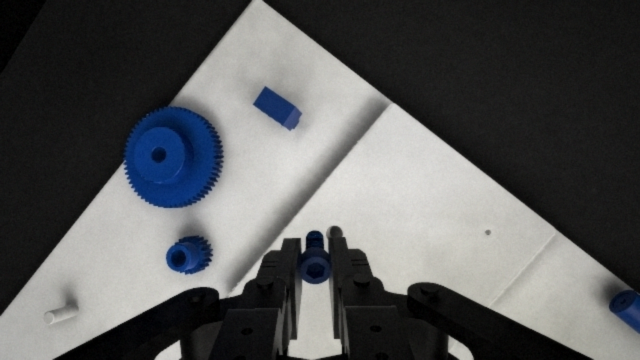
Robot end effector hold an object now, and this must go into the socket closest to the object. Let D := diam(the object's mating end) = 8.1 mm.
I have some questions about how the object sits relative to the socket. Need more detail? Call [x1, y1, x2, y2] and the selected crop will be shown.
[260, 190, 360, 290]
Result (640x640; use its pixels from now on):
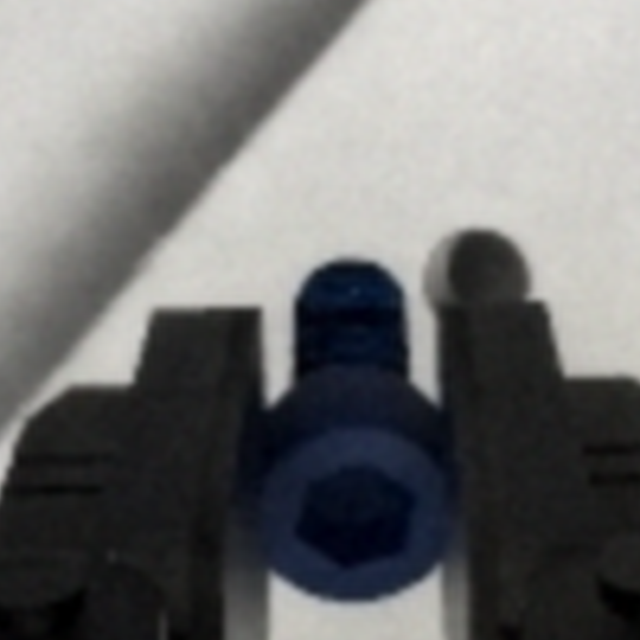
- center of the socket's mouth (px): (475, 281)
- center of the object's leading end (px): (349, 306)
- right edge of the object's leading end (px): (406, 302)
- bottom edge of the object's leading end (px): (349, 358)
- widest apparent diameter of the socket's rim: 107 px
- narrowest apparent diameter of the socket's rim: 104 px
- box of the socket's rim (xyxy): [422, 227, 527, 334]
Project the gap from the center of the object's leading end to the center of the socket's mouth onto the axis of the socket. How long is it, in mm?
Can't tell exactly from nearly end-on: roughly 30 to 52 mm. A side view would settle it.
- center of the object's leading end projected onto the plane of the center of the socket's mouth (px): (424, 276)
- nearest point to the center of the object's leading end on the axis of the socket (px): (409, 312)
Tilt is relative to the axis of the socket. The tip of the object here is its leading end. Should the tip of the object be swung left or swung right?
It should be swung right.
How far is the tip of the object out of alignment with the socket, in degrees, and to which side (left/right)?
10.9 degrees, left
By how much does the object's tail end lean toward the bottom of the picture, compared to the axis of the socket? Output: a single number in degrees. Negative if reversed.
22.4
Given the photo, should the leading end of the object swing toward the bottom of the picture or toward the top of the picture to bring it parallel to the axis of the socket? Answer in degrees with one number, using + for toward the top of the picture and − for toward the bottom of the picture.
-22.4
